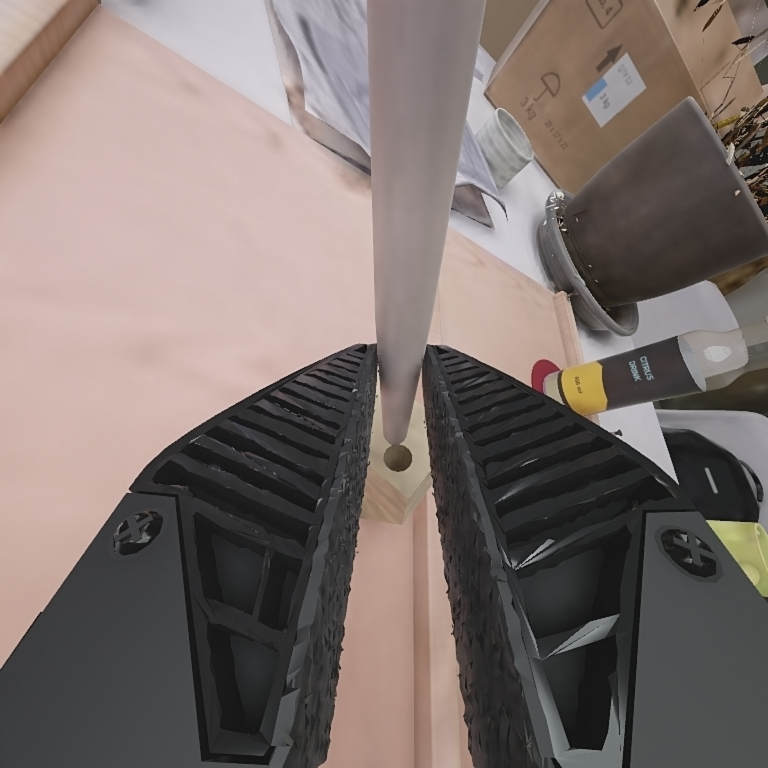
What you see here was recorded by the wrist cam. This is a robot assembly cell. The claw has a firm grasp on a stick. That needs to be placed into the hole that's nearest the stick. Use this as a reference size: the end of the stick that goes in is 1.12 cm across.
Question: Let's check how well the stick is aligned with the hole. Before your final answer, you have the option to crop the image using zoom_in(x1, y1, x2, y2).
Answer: zoom_in(310, 360, 440, 490)
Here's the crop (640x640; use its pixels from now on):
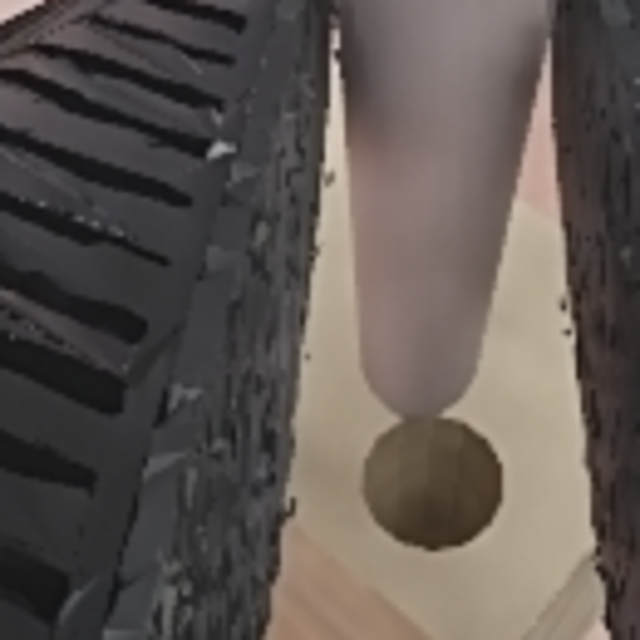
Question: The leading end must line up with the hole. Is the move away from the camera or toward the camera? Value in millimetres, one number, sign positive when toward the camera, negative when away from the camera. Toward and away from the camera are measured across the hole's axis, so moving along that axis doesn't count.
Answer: 2
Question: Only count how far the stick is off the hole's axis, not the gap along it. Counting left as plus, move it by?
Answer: -2 mm
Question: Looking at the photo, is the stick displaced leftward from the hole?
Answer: Yes
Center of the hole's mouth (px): (432, 480)
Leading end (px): (417, 384)
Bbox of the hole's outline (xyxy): [361, 415, 503, 549]
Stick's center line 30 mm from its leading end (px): (433, 157)
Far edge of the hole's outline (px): (438, 414)
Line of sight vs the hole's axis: 24°
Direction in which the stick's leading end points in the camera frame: [0.00, 0.60, 0.80]
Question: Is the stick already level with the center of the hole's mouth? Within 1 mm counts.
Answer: No
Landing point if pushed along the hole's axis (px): (411, 459)
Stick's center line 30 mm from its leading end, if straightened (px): (436, 155)
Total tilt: 0°
